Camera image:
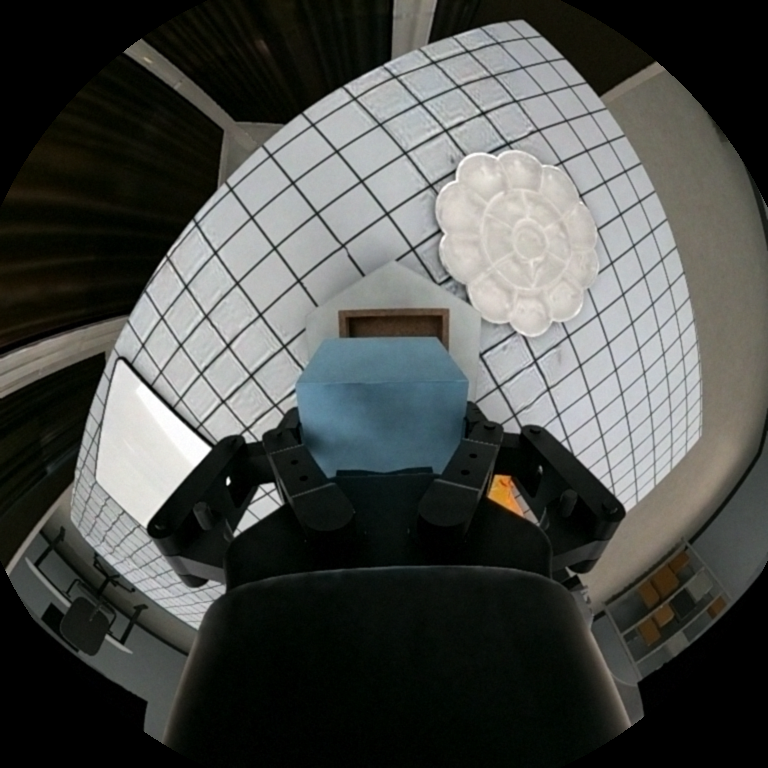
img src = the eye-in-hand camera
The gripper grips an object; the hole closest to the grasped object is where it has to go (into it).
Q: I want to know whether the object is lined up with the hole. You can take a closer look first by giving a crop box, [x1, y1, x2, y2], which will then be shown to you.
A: [260, 270, 470, 480]
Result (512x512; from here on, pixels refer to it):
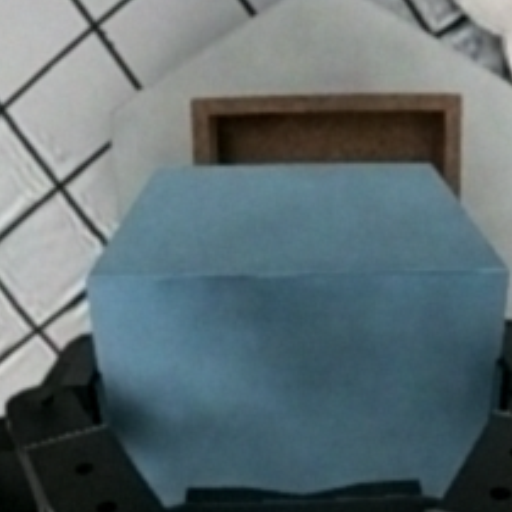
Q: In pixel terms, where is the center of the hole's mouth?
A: (329, 225)
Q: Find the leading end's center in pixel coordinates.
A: (295, 289)
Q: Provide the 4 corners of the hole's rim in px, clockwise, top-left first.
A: (206, 114), (446, 110), (439, 328), (220, 334)
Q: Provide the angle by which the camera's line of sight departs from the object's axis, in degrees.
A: 25
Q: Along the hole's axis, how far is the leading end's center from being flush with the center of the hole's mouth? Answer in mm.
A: Hard to tell at this size: roughly 32 to 56 mm. A closer look would help.
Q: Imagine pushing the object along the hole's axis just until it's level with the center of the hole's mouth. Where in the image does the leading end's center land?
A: (295, 249)
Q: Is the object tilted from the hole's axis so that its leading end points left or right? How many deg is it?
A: 0 degrees
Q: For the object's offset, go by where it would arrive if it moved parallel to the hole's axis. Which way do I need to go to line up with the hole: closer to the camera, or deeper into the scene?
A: Closer to the camera.
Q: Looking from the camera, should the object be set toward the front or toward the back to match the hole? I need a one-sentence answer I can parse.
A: It should be set toward the front.
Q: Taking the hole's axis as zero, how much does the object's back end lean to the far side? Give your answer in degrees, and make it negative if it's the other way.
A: 4
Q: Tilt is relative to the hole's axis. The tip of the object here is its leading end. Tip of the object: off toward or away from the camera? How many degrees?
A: Toward, 4°
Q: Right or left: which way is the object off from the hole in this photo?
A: It's off to the left.
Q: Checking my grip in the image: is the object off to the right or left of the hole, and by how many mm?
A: Left, 12 mm
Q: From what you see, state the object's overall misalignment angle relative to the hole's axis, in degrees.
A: 4
